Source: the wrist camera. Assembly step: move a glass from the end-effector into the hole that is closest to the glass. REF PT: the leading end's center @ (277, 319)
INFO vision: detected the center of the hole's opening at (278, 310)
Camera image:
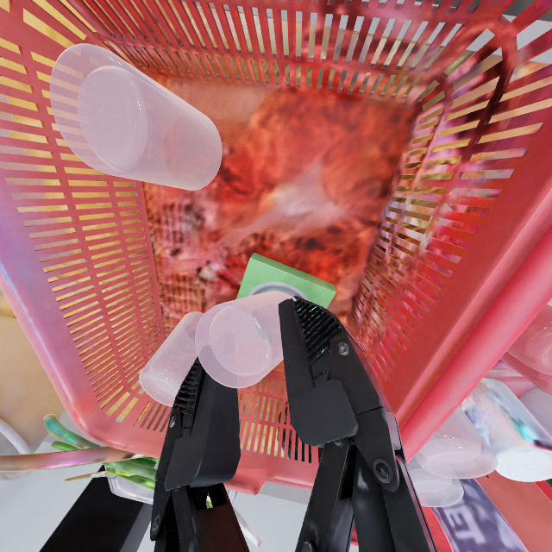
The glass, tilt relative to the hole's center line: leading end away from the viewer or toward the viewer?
away
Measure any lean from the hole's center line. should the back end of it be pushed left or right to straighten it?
right
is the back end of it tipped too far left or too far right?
left
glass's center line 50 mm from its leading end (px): (257, 329)
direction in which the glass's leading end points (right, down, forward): [0.34, 0.06, 0.94]
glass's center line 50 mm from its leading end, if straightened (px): (271, 356)
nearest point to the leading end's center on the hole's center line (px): (277, 319)
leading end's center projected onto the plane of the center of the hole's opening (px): (279, 310)
